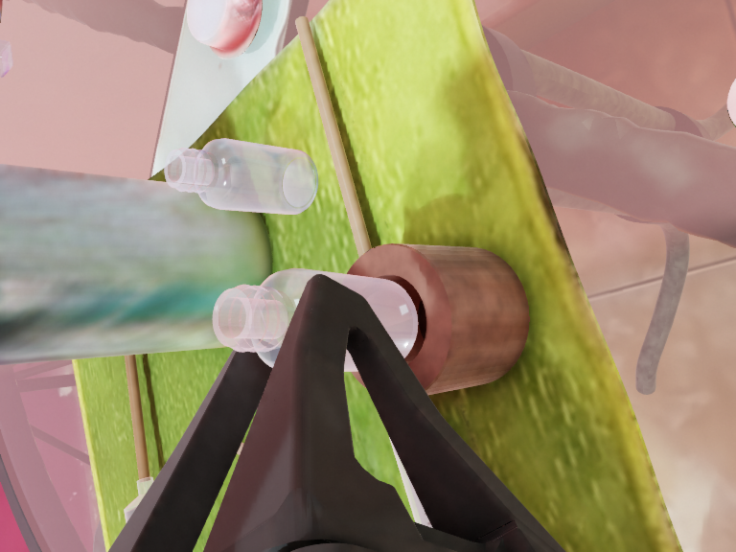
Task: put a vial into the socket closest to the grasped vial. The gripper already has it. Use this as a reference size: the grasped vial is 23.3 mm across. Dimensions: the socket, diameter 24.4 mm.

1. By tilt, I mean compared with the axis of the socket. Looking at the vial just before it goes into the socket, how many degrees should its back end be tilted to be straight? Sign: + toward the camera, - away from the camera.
-5°
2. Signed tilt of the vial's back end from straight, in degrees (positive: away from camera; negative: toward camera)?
-5°
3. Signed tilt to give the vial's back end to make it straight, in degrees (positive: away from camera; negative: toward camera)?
+5°
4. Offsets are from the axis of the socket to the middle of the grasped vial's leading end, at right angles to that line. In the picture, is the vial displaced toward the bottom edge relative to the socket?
Yes
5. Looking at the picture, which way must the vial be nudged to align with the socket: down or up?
Up
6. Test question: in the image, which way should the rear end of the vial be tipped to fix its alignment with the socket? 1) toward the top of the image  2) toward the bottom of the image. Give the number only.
2
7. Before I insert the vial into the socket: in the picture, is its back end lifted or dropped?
Lifted
